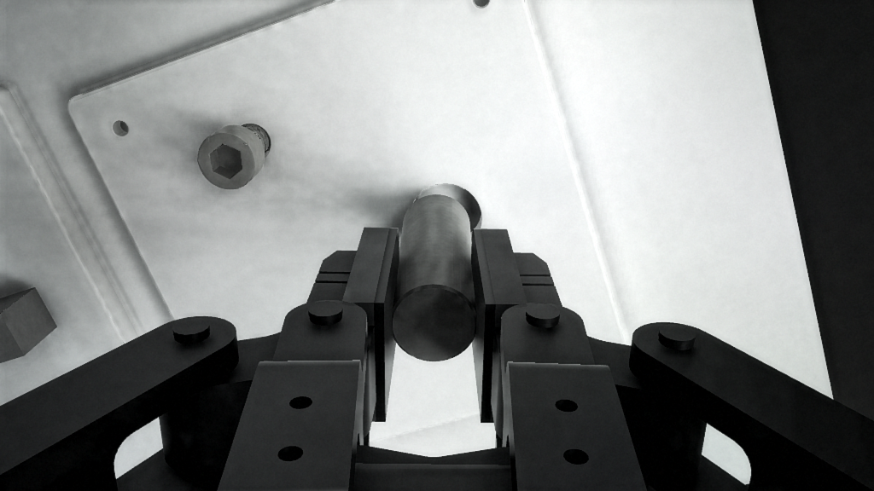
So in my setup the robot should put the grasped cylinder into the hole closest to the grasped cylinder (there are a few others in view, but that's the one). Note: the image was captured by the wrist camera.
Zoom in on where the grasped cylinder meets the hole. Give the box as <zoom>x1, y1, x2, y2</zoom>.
<zoom>340, 100, 590, 350</zoom>
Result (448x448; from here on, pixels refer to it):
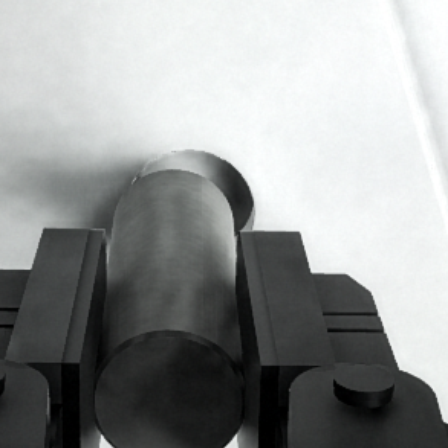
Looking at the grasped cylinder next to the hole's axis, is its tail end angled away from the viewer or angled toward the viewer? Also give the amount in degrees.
Away, 2°
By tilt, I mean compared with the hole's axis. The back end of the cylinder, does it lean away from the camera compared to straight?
Yes
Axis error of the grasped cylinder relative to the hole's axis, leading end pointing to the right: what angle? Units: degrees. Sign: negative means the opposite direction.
-4
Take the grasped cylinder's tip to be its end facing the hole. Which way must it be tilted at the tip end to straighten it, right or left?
right
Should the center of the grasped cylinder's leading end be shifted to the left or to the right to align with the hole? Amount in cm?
Right, 0.19 cm
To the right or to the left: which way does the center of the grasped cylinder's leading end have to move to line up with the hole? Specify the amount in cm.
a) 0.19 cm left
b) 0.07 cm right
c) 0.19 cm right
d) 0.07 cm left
c
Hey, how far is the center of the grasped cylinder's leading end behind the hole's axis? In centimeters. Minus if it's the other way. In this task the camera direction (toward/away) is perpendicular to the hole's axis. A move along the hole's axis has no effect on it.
0.11
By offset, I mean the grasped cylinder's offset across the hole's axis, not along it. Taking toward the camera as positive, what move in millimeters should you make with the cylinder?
1.1 mm
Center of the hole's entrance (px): x=190, y=211
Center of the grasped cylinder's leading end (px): x=173, y=224
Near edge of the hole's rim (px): x=201, y=151
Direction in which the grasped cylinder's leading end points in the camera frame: [0.01, -0.39, 0.92]
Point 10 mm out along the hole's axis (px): x=185, y=236
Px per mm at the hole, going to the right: 7.4
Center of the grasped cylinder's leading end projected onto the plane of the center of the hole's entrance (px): x=175, y=216
